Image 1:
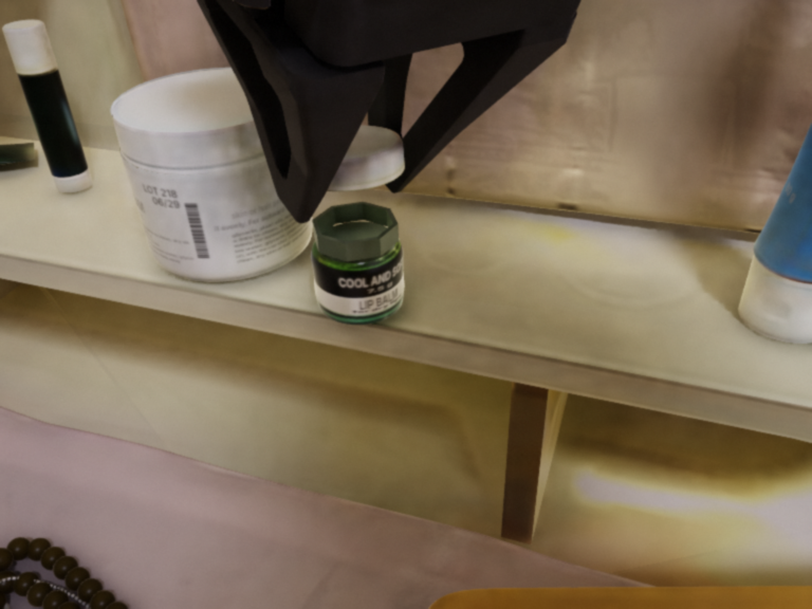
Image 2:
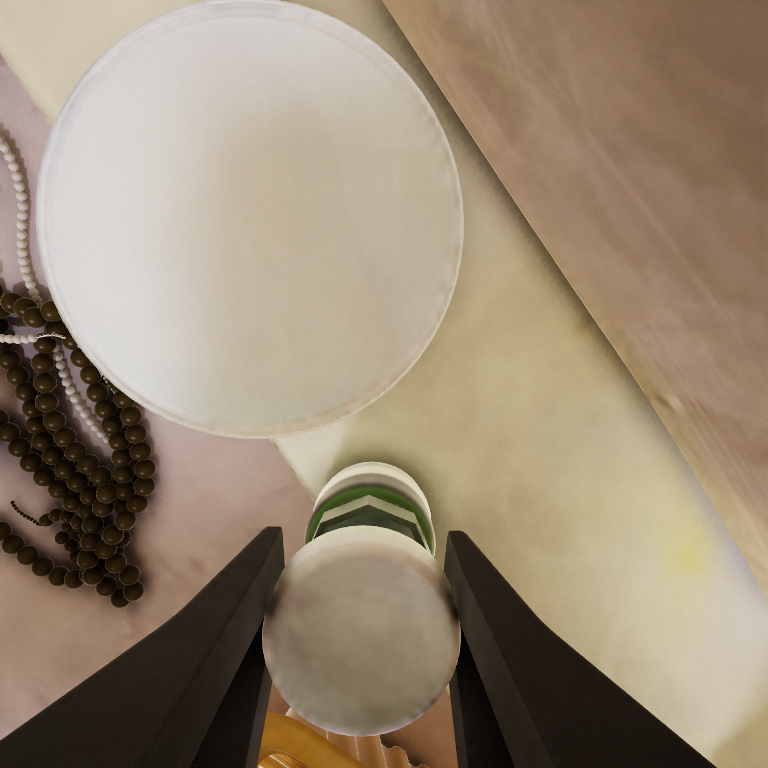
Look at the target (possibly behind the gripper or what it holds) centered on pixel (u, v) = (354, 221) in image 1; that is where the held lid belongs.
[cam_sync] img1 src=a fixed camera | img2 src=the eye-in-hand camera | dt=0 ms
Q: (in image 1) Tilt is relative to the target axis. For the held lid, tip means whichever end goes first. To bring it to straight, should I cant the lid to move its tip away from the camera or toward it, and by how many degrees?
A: Tip away from the camera, 4°
